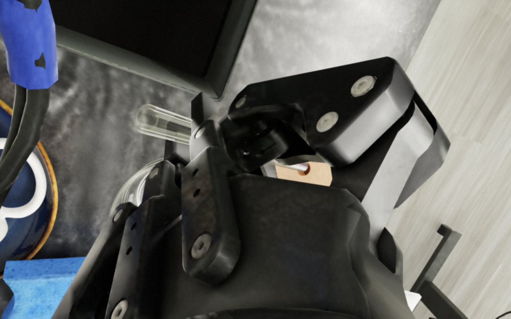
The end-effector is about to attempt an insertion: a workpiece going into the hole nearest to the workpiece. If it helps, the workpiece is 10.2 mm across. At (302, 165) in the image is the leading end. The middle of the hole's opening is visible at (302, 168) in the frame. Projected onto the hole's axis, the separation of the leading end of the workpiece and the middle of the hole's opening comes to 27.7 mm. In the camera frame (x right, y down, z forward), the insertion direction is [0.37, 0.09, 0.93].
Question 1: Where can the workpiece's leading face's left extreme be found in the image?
(296, 165)
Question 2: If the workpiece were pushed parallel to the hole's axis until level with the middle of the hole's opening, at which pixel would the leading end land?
(309, 167)
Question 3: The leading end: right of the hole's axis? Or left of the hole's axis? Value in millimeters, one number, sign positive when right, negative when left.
6.5
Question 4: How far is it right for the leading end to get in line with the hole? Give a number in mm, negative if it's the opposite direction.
-6.5
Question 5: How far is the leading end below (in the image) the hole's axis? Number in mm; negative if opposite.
-0.3
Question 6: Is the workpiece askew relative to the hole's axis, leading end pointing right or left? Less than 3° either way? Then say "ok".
ok
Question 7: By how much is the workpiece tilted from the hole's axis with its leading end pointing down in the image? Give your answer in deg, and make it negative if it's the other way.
0.4
